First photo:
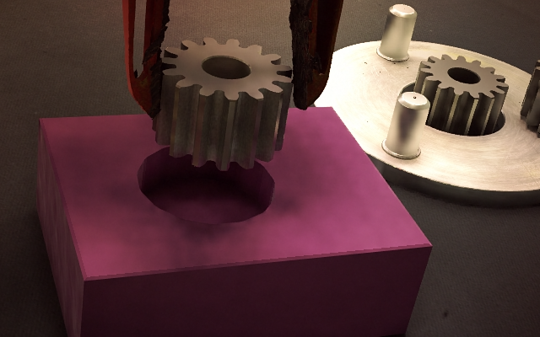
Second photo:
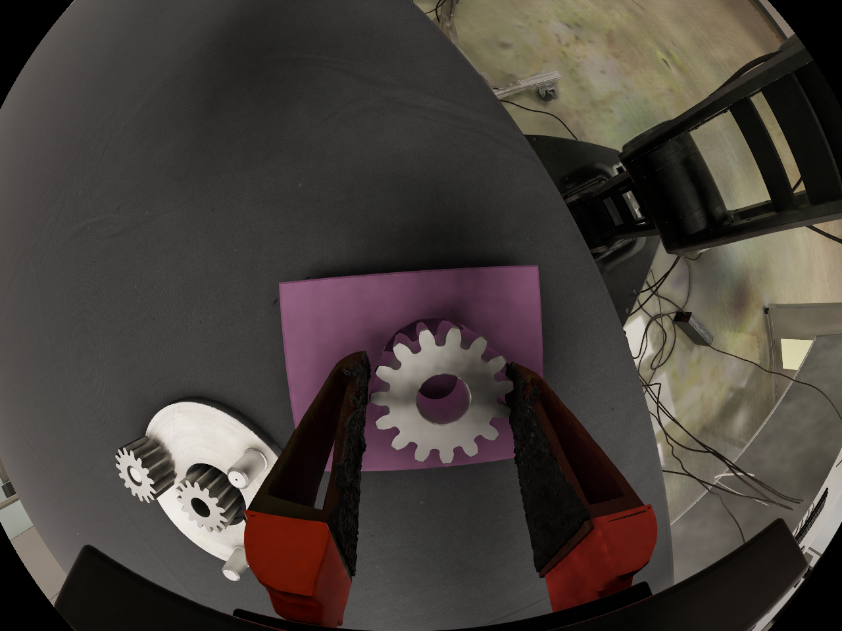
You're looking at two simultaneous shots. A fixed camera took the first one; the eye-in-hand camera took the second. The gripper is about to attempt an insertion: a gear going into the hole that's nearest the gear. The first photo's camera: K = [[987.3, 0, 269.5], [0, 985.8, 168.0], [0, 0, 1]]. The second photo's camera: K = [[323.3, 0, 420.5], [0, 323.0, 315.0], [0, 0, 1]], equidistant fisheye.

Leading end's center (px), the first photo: (217, 135)
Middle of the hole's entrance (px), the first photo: (207, 181)
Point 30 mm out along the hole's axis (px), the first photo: (218, 104)
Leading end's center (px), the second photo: (435, 378)
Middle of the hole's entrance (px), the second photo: (433, 373)
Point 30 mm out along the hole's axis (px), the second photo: (440, 392)
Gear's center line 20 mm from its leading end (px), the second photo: (442, 395)
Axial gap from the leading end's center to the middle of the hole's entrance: 19.7 mm
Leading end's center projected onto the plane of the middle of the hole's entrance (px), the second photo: (432, 368)
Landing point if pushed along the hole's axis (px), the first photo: (210, 185)

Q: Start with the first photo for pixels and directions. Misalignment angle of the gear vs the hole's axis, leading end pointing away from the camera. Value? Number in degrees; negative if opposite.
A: -1

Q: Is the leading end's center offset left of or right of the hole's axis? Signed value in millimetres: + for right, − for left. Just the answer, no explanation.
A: +1.3

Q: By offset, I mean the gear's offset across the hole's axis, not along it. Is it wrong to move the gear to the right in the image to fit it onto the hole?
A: Yes

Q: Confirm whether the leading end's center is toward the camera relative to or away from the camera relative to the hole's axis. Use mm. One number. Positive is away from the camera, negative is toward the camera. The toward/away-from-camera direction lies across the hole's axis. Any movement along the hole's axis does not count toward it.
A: -1.9

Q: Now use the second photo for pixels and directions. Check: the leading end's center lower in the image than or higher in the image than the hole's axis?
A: Higher

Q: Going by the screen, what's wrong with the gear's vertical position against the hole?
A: It's high
